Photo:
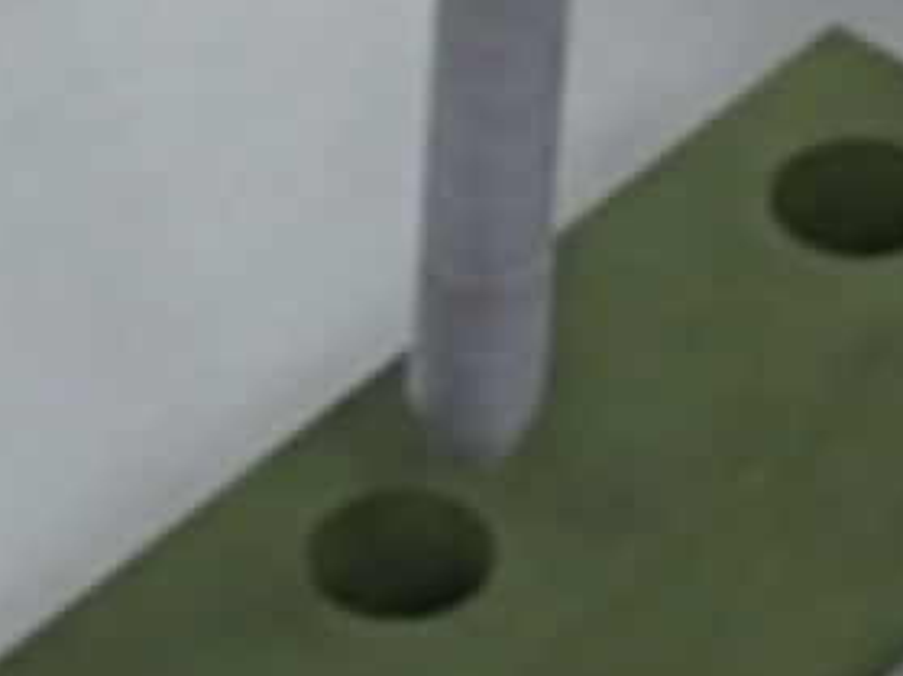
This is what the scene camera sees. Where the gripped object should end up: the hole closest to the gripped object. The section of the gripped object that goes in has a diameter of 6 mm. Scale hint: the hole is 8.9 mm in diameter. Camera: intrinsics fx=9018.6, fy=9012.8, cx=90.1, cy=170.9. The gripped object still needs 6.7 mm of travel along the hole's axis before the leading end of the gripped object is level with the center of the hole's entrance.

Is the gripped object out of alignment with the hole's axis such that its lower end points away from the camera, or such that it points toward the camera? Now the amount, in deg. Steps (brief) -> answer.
Lower end at [470, 447]
20 mm back along its center line: [494, 111]
If it were straight, that would be at [462, 108]
The difference has a component of 3.0 px toward the camera
At about 14.77 px/mm, that's 3.0 / 14.77 = 0.2 mm
Its top leans asin(0.2 / 20) = 1° that way, so its lower end points away from the camera
=> 1 deg away
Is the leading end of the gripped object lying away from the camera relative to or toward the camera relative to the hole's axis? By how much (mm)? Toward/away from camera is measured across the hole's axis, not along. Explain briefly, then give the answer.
Lower end at [470, 447], hole at [400, 555]
Gap along the axis ≈ 6.7 mm
Pushed straight in, it lands at [473, 556]
Its miss has a component of 3.2 px toward the camera
Scale that way ≈ 14.96 px/mm
Offset = 3.2 / 14.96 = 0.2 mm
=> 0.2 mm toward
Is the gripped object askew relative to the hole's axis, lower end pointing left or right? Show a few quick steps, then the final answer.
Lower end at [470, 447]
20 mm back along its center line: [494, 111]
If it were straight, that would be at [462, 108]
The difference has a component of 32.3 px right
At about 22.95 px/mm, that's 32.3 / 22.95 = 1.4 mm
Its top leans asin(1.4 / 20) = 4° that way, so its lower end points left
=> Left
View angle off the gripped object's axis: 47 deg
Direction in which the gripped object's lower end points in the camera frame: [-0.02, 0.75, 0.66]
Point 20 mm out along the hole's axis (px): [389, 223]
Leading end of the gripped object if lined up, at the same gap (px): [396, 446]
